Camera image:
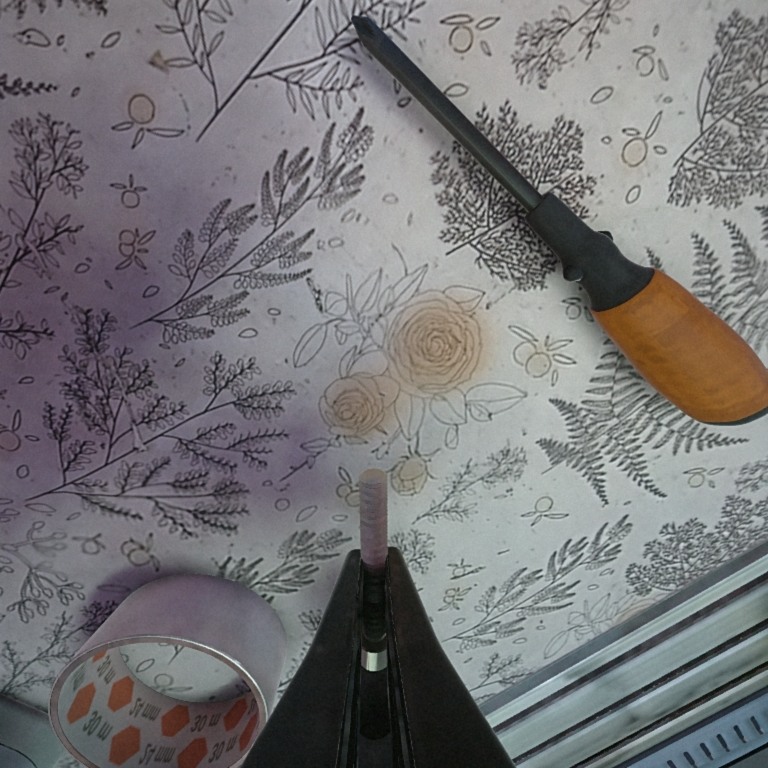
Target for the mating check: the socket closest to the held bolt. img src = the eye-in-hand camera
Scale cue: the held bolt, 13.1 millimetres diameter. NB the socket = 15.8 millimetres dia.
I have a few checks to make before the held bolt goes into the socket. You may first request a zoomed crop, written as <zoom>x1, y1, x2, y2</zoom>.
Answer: <zoom>210, 458, 520, 768</zoom>
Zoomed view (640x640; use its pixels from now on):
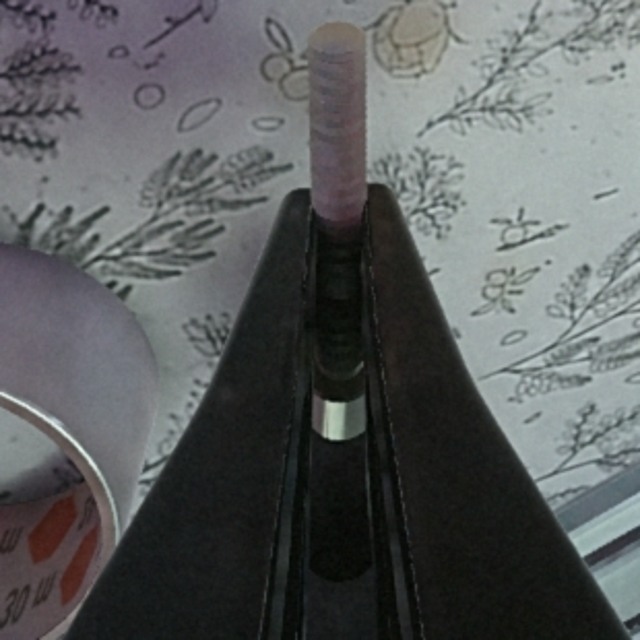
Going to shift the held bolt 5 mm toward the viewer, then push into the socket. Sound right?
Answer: Yes. It's already straight, so go ahead.
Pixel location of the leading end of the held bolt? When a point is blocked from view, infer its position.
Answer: (341, 392)
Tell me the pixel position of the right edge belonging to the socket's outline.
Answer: (391, 498)
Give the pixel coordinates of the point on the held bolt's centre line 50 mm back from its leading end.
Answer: (338, 115)
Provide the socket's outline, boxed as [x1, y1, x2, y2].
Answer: [290, 442, 392, 581]
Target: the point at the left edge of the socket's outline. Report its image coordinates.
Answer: (290, 513)
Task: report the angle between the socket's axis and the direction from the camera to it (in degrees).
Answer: 29°
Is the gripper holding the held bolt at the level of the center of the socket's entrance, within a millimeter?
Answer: no
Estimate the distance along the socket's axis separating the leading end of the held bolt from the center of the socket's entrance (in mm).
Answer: 15 mm
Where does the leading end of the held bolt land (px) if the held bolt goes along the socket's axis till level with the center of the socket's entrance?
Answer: (344, 460)
